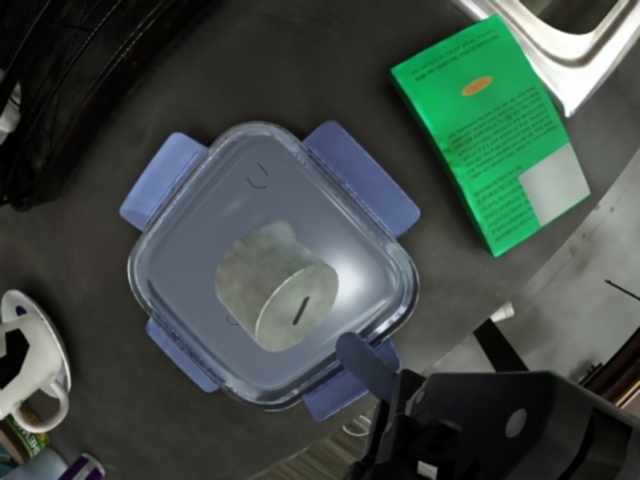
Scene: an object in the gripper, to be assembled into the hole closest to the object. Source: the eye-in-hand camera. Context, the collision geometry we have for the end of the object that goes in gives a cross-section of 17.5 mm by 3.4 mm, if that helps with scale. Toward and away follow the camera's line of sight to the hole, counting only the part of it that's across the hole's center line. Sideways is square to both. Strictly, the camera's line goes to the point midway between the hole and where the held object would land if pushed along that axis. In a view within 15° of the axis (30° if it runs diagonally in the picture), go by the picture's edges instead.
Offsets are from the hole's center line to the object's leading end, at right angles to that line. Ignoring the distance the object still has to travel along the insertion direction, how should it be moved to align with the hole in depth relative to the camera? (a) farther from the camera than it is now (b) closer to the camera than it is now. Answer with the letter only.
b
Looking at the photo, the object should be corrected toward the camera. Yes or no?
Yes
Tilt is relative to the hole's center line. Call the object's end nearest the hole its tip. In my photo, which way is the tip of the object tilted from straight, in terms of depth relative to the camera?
Away from the camera
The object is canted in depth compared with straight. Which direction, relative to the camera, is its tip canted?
Away from the camera
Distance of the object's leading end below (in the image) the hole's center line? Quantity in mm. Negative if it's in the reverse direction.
-2
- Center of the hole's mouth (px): (300, 311)
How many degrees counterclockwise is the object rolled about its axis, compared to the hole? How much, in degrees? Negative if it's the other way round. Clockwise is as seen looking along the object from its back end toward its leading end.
-1
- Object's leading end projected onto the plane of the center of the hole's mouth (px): (305, 309)
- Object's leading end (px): (339, 338)
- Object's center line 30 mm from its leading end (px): (381, 378)
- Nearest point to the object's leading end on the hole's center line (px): (334, 340)
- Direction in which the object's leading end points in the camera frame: [-0.61, -0.45, 0.65]
